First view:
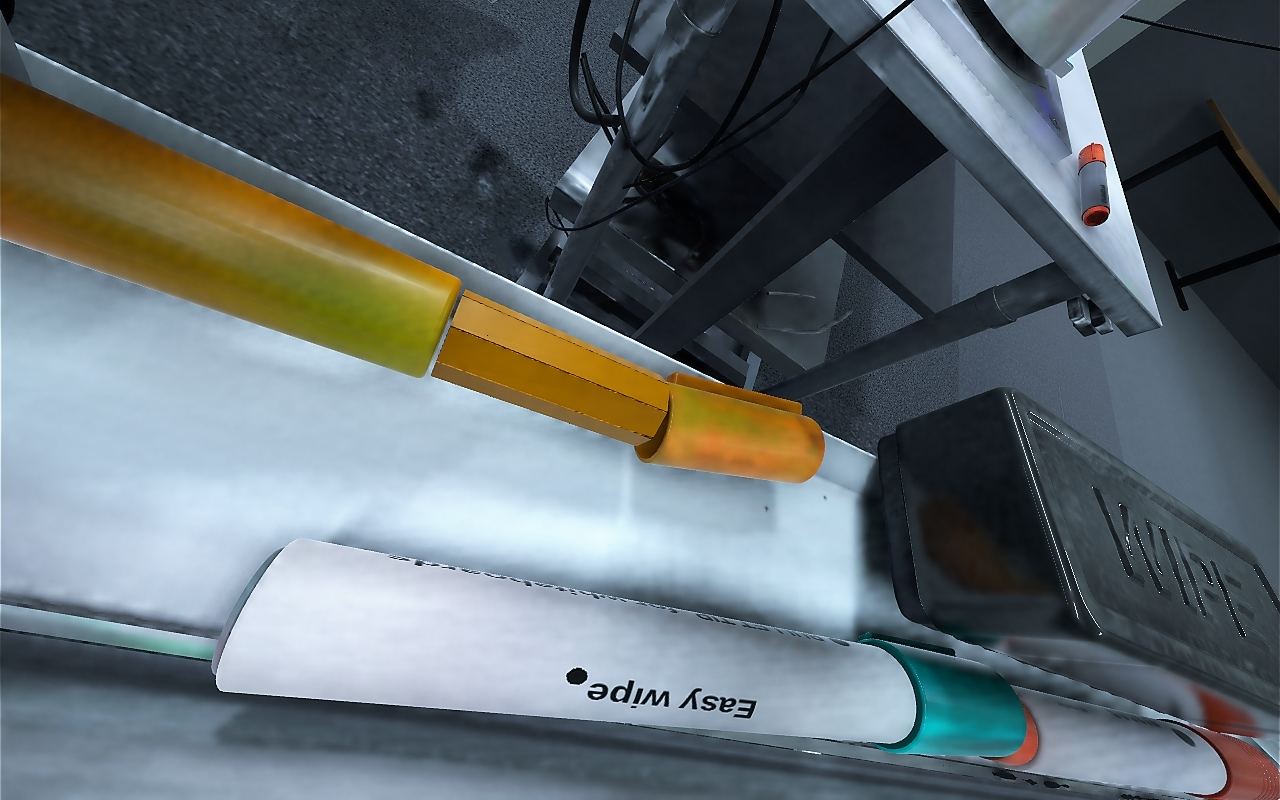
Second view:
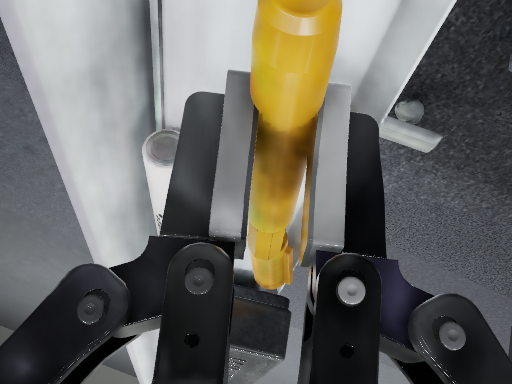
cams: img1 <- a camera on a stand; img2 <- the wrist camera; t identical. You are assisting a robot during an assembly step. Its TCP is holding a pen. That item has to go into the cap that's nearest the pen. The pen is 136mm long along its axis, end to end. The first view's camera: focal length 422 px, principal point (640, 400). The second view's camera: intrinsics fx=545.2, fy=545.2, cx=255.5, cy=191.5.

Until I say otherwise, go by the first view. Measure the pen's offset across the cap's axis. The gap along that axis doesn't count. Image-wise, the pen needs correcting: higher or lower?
Lower
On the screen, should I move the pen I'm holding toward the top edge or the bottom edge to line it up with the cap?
bottom
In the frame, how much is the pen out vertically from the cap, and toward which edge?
1.9 mm, toward the top edge
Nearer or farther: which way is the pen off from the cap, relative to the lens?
Nearer
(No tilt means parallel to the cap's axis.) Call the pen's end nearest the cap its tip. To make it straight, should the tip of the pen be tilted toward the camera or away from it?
The tip should be tilted 3° toward the camera.
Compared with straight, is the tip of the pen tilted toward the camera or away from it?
The tip is tilted 3° away from the camera.
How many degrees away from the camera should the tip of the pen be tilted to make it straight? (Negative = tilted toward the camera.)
-3°
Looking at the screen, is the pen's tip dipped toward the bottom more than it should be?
Yes
